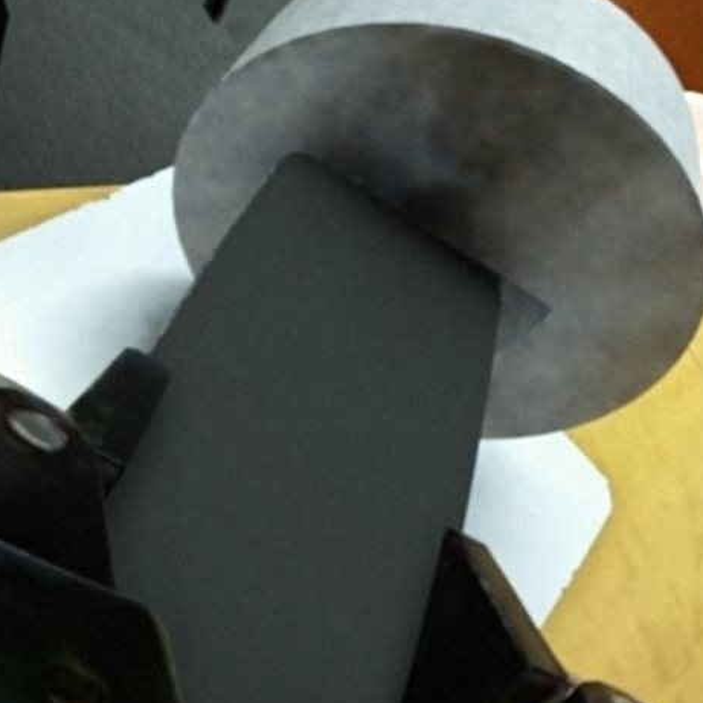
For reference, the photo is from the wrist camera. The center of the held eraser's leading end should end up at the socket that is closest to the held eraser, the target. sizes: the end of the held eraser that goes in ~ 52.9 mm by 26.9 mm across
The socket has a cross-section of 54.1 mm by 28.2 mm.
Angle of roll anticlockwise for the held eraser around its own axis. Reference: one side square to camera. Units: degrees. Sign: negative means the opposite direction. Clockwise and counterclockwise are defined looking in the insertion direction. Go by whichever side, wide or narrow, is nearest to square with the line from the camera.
-15
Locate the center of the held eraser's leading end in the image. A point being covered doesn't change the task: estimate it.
(368, 251)
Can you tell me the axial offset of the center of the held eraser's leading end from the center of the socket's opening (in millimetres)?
9
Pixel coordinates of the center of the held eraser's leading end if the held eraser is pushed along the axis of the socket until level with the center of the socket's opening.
(380, 222)
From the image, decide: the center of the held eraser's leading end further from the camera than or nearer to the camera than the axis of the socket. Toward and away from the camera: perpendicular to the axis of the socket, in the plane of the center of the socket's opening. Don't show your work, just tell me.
nearer
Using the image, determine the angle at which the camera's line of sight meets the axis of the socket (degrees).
47
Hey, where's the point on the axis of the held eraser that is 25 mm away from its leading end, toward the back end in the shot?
(336, 332)
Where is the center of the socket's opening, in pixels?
(425, 282)
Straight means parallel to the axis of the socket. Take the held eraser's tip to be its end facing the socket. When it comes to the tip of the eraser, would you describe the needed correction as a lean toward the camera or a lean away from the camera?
Toward
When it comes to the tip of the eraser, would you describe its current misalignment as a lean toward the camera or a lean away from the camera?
Away
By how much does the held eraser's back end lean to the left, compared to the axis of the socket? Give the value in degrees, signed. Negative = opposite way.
-1
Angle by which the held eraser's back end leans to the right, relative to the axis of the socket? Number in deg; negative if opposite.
1
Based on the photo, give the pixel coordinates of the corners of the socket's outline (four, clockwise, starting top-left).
(354, 181), (557, 310), (484, 365), (298, 252)
